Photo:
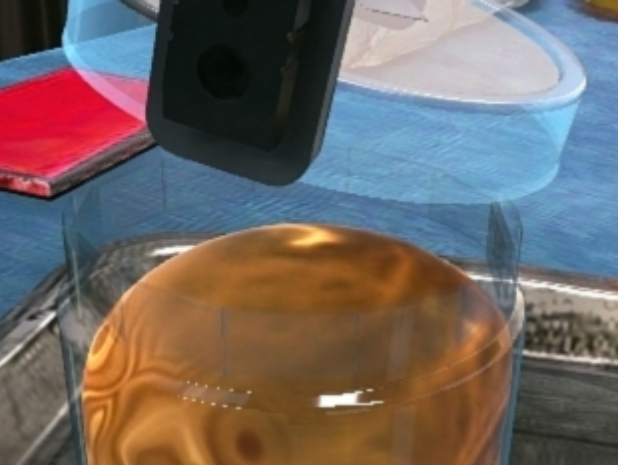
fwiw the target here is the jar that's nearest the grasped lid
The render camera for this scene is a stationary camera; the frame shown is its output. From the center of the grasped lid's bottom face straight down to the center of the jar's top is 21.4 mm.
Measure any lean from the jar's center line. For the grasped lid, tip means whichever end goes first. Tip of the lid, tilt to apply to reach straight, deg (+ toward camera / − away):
2°

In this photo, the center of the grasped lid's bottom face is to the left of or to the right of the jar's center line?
right

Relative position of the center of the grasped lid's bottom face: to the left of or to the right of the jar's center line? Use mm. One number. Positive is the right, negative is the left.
4.4

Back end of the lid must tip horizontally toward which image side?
Left

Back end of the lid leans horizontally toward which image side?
Right

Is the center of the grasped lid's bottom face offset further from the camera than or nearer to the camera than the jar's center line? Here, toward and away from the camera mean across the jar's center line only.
further

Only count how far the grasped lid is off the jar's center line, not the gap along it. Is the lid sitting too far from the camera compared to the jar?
Yes

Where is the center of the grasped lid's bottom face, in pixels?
(323, 87)

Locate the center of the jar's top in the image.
(296, 214)

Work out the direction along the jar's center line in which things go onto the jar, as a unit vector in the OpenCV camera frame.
[-0.06, 0.85, 0.52]

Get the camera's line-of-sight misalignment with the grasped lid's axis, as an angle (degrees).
72

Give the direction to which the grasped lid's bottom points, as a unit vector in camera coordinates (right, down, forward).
[-0.27, 0.81, 0.52]

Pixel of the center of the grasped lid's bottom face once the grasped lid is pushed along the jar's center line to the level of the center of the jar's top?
(321, 206)

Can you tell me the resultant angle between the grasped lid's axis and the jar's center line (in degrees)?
12

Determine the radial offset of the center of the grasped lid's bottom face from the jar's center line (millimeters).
5.8
